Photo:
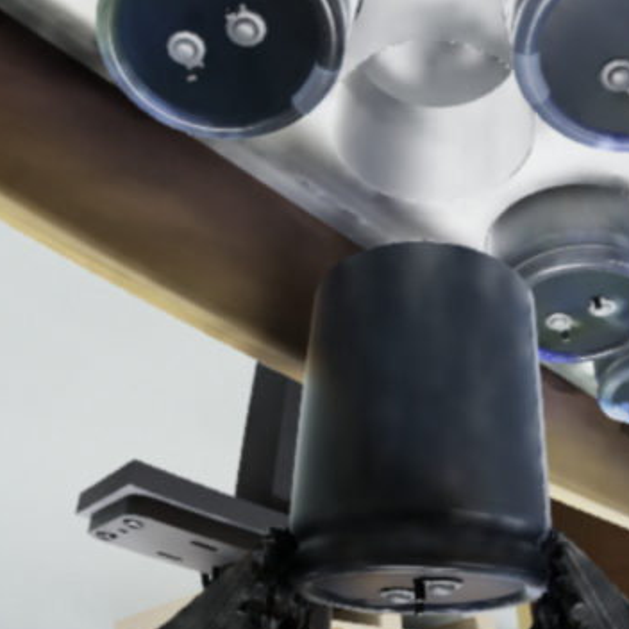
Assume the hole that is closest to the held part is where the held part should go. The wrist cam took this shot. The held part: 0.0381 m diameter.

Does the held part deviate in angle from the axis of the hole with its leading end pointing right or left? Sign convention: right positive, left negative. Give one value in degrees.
0
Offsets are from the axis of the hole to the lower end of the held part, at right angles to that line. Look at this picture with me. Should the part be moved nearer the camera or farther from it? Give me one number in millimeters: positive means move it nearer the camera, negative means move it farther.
+14.2 mm
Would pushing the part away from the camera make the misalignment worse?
Yes
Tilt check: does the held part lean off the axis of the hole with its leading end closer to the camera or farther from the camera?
Closer
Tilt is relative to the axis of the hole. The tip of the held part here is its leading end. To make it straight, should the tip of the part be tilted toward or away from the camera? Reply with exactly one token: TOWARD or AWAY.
AWAY
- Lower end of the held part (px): (424, 306)
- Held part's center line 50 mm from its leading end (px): (420, 596)
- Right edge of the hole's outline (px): (535, 135)
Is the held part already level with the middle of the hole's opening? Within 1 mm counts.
No
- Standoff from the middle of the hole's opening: 31.5 mm
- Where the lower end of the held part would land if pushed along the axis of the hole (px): (429, 183)
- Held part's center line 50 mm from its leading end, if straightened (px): (416, 594)
